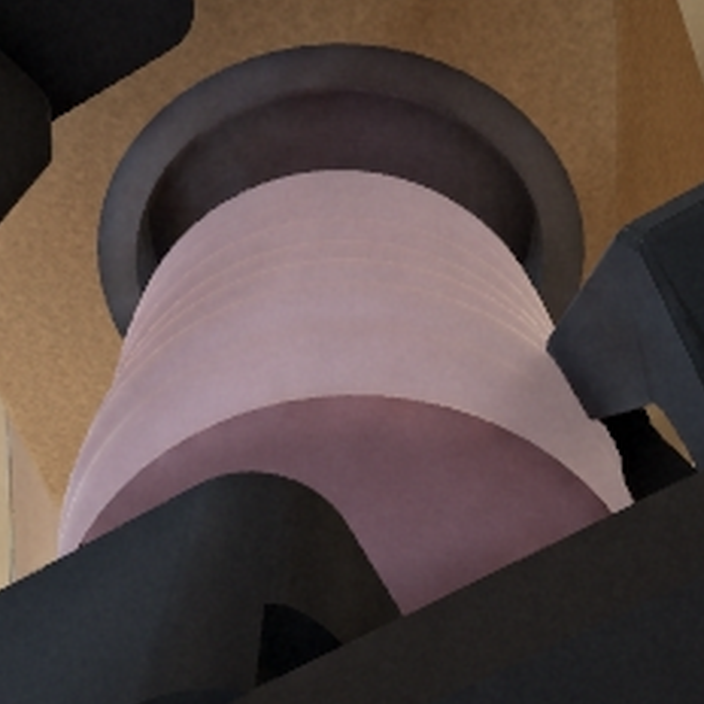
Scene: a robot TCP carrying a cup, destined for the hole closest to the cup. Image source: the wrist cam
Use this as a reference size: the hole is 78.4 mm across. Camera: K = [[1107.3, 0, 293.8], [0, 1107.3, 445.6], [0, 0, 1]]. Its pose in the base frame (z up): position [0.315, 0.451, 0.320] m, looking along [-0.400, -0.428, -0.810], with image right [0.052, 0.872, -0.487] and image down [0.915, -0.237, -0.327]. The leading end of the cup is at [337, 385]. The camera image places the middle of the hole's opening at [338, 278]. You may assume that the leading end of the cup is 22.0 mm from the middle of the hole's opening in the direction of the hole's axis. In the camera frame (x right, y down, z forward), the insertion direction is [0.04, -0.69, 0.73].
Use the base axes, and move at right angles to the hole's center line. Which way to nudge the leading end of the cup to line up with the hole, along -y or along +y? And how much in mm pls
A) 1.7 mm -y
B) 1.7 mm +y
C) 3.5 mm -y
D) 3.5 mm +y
D
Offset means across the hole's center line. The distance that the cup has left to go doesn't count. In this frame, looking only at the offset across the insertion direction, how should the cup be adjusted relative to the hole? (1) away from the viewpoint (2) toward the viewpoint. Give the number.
2
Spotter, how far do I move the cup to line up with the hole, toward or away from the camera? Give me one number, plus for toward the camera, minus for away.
+8.4 mm
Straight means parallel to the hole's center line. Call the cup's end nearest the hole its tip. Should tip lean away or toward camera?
toward
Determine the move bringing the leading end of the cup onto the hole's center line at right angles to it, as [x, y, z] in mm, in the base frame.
[-3.3, 3.5, 6.9]
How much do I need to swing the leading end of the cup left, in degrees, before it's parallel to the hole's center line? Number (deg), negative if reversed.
0
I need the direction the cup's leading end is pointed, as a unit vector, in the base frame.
[-0.70, -0.28, -0.66]
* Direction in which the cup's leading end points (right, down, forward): [0.04, -0.36, 0.93]
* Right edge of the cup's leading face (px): [551, 390]
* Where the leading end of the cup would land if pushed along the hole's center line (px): [339, 313]
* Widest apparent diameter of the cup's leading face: 423 px
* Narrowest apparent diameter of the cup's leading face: 402 px
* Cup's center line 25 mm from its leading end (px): [336, 432]
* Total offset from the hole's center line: 8.4 mm
